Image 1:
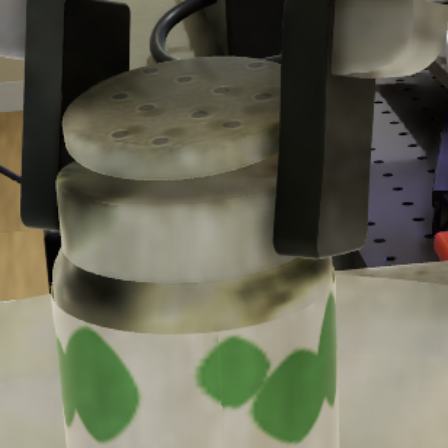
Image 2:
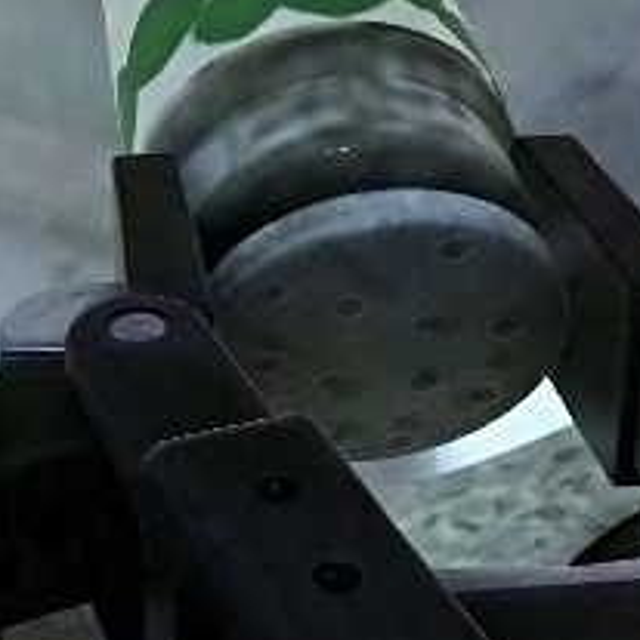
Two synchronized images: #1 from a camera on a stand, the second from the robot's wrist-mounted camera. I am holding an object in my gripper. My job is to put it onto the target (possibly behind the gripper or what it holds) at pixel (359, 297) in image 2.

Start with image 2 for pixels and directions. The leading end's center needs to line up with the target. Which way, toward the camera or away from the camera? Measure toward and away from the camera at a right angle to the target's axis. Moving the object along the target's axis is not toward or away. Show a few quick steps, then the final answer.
Image 2: leading end at x=370, y=315, target at x=359, y=297
Image 1: leading end at x=189, y=129, target at x=185, y=164
Let g be the gap along the axis, d the offset away from image 2's camera, and s the offset to the right in image 2
s ≈ 0.6 mm
In image 2 it looks 2.1 mm out along the axis: 0.69 g + 0.72 d = 2.1
In image 1 it looks 5.4 mm out along the axis: 0.96 g - 0.28 d - 0.06 s = 5.4
Solving: g = 5.1 mm, d = -2.0 mm
So: away
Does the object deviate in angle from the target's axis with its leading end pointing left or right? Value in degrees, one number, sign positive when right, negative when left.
2
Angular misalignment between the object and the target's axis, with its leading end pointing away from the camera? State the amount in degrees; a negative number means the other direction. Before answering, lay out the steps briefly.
Leading end at x=370, y=315
10 mm back along its center line: x=391, y=395
If it were straight, that would be at x=392, y=385
The difference has a component of 9.7 px away from the camera
At about 7.15 px/mm, that's 9.7 / 7.15 = 1.4 mm
Its back end leans asin(1.4 / 10) = 8° that way, so its leading end points toward the camera
So: -8
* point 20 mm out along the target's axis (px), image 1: x=177, y=37
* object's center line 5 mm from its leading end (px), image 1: x=185, y=99
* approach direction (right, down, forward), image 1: [0.06, 0.92, 0.38]
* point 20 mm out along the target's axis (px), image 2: x=403, y=438
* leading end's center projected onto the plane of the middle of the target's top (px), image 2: x=360, y=282
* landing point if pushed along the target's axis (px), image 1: x=191, y=160
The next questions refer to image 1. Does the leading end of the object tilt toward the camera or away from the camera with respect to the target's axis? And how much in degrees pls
7 degrees away
